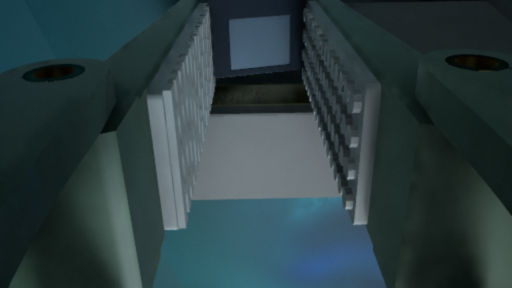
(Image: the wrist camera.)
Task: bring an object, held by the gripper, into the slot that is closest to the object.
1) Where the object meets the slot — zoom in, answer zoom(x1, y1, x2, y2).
zoom(150, 0, 370, 220)
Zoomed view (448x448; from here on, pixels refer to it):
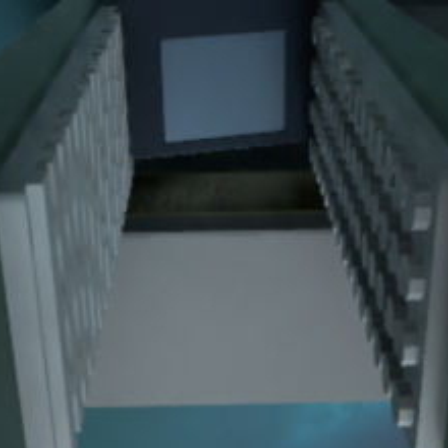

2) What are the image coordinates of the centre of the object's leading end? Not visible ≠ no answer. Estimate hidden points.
(221, 144)

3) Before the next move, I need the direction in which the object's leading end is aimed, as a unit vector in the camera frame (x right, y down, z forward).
[0.02, 0.90, 0.44]

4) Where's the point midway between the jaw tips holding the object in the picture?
(220, 92)

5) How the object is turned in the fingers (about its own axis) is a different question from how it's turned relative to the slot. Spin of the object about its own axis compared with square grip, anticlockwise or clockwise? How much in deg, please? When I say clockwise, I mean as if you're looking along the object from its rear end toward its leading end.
anticlockwise, 15°

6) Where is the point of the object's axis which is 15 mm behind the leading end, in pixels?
(219, 28)

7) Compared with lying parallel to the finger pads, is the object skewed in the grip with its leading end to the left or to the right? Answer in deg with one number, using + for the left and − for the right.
0

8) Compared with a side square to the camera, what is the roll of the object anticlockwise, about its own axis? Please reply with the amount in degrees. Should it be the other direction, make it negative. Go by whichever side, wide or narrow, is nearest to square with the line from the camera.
16

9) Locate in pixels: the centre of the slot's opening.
(226, 191)

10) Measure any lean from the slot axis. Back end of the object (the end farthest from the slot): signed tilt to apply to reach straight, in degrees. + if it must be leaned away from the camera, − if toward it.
-11°

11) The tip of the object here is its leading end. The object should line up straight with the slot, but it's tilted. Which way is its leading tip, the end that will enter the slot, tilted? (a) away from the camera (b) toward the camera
b

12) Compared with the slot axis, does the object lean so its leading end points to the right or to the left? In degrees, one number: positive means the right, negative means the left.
1

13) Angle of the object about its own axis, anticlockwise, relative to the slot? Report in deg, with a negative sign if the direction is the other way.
15

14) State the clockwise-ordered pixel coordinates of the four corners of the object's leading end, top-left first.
(126, 149), (302, 131), (314, 140), (133, 159)

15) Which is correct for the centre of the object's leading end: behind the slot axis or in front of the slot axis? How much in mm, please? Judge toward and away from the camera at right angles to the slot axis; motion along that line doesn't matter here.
0 mm

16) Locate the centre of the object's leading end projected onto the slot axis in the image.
(226, 143)

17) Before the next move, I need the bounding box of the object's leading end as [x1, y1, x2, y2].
[126, 131, 314, 159]

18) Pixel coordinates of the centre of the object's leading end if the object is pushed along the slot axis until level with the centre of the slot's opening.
(221, 193)

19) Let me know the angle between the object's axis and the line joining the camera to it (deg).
73°

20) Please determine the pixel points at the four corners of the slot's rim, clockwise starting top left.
(118, 174), (332, 171), (341, 209), (113, 213)
